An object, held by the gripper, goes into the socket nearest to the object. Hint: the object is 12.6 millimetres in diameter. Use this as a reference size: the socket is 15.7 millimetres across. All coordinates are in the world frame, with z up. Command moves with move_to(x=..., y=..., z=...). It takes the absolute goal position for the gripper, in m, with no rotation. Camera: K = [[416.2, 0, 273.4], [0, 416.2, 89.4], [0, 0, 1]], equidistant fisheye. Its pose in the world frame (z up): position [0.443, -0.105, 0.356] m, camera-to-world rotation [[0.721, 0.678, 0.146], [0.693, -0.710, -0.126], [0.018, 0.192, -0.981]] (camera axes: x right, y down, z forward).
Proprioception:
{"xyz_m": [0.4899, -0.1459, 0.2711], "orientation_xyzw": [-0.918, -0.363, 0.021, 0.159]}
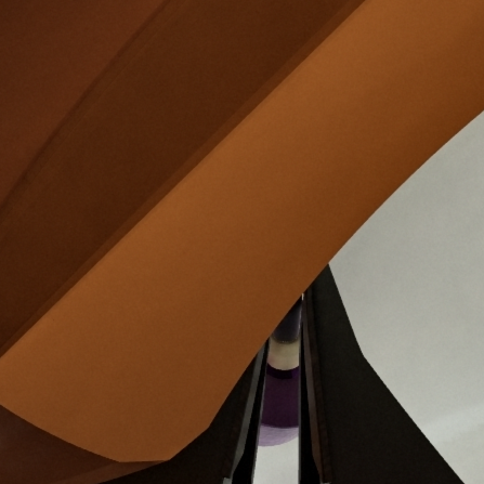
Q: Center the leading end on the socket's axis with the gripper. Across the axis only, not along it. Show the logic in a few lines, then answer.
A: Now at [0.4899, -0.1459, 0.2711]
Move by [0.0001, 0.0001, -0.0001]
x: 0.4899 + 0.0001 = 0.4900
y: -0.1459 + 0.0001 = -0.1458
z: 0.2711 - 0.0001 = 0.2710
Answer: move_to(x=0.4900, y=-0.1458, z=0.2710)
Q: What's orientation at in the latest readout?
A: [-0.918, -0.363, 0.021, 0.159]
